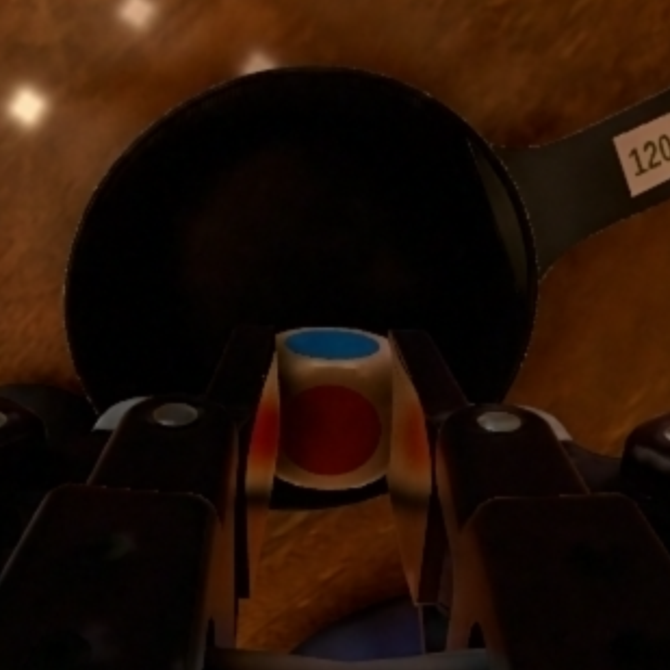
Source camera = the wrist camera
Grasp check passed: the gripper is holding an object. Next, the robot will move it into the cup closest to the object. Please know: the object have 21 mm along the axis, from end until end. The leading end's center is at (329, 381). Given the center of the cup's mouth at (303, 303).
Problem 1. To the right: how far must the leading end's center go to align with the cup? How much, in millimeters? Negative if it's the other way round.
-0.3
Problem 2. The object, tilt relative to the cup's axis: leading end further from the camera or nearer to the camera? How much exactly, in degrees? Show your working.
If it were straight, the object would be seen about 19° from end-on
It's seen about 21° from end-on
Its rear end leans 21 - 19 = 2° further from the camera, so its leading end points nearer to the camera
=> nearer, 2 deg
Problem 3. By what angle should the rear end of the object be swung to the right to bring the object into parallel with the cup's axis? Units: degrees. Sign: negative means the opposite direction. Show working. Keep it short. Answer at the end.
Leading end at (329, 381)
20 mm back along its center line: (329, 428)
If it were straight, that would be at (341, 422)
The difference has a component of 14.0 px to the left
At about 6.8 px/mm, that's 14.0 / 6.8 = 2.1 mm
Its rear end leans asin(2.1 / 20) = 6° that way, so its leading end points to the right
=> 6
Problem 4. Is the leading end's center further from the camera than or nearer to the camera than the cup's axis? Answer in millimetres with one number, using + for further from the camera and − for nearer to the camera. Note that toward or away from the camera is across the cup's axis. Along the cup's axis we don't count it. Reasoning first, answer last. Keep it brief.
Leading end at (329, 381), cup at (303, 303)
Gap along the axis ≈ 3.0 mm
Pushed straight in, it lands at (327, 376)
Its miss has a component of 76.5 px further from the camera
Scale that way ≈ 5.43 px/mm
Offset = 76.5 / 5.43 = 14.1 mm
=> 14.1
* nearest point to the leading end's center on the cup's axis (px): (304, 307)
